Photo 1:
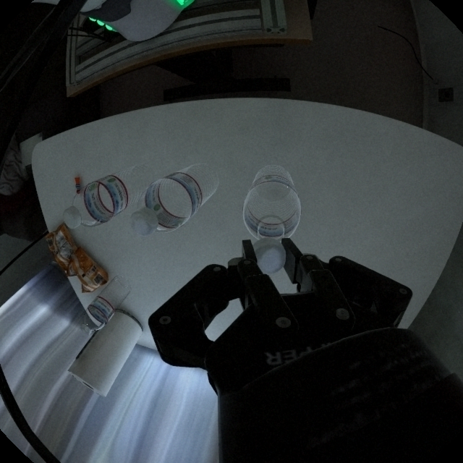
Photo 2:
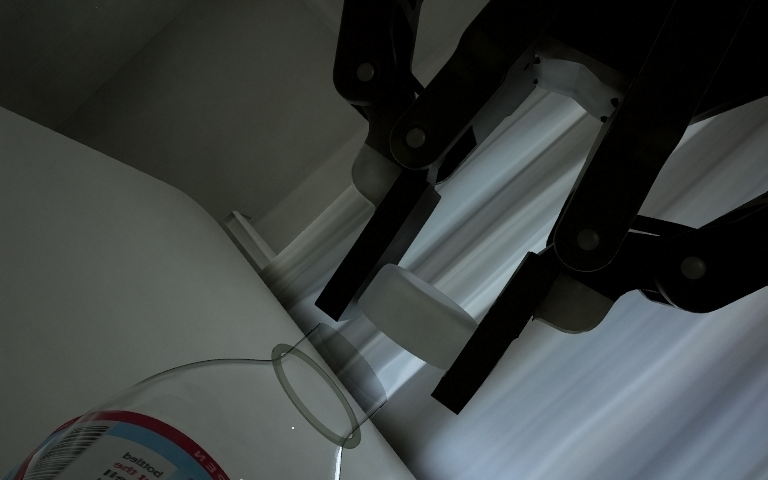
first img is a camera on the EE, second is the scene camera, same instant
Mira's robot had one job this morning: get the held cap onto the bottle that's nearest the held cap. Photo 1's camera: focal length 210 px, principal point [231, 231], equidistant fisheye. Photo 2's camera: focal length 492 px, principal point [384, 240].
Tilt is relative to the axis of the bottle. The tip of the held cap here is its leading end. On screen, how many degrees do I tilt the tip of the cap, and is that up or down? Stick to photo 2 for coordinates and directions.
13°, up

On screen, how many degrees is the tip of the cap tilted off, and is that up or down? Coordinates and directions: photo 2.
13°, down

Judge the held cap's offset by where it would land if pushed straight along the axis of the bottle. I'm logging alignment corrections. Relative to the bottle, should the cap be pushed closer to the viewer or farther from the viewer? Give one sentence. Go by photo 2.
It should be pushed closer to the viewer.

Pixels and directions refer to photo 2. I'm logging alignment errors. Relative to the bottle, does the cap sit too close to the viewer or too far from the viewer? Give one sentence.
It sits too far from the viewer.

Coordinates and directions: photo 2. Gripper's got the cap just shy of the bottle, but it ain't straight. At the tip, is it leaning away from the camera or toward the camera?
Away

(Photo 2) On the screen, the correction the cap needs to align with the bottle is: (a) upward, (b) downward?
(a) upward

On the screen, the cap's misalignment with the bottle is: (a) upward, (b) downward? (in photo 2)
(b) downward

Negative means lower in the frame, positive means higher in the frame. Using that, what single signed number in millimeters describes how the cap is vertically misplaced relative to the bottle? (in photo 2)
-3.2 mm
